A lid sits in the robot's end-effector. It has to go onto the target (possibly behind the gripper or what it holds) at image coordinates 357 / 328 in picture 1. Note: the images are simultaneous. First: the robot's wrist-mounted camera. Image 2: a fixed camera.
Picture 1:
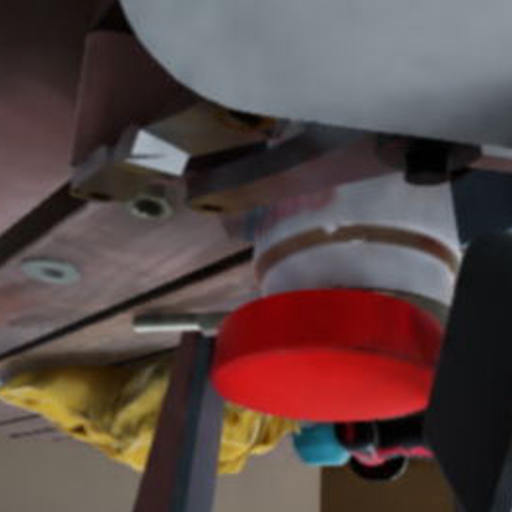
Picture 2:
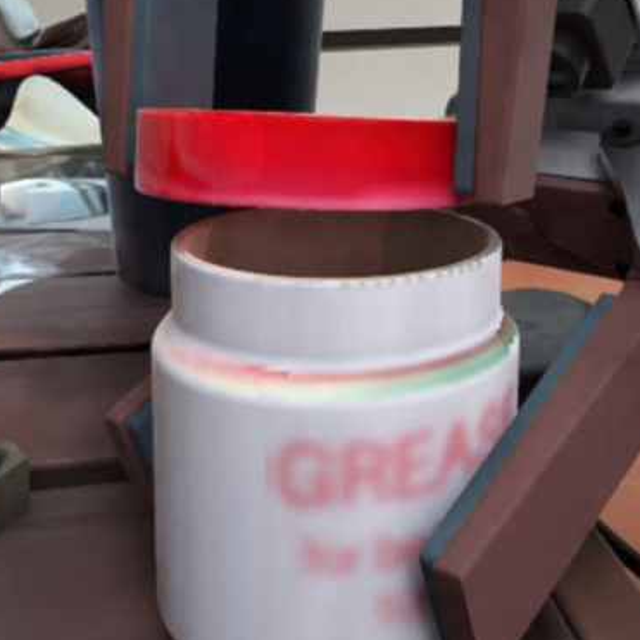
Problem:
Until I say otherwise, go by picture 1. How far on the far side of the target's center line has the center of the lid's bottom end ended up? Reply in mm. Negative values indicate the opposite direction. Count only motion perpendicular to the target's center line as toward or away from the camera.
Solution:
-5
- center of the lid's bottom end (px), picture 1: [330, 343]
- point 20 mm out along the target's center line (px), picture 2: [339, 107]
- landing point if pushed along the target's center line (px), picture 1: [329, 322]

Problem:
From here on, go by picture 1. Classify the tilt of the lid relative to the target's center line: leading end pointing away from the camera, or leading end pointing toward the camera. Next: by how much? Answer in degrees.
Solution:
6 deg away

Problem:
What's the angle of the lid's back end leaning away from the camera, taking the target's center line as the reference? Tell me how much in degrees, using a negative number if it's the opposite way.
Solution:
-6

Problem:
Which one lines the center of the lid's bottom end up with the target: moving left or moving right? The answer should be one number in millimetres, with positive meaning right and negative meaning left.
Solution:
7

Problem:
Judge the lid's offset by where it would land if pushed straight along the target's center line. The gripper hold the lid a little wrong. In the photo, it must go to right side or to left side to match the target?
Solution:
Right side
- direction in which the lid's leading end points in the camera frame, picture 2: [-0.04, 1.00, 0.01]
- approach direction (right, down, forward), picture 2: [-0.02, 0.99, 0.12]
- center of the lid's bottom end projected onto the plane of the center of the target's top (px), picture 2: [313, 223]
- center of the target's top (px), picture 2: [339, 233]
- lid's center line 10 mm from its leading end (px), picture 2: [315, 130]
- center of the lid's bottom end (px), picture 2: [313, 190]
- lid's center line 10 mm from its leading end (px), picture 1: [329, 381]

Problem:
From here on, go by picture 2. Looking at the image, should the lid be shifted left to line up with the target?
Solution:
No

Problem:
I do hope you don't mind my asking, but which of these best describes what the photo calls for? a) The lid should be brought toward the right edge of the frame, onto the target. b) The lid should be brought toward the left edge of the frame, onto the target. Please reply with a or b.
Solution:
a
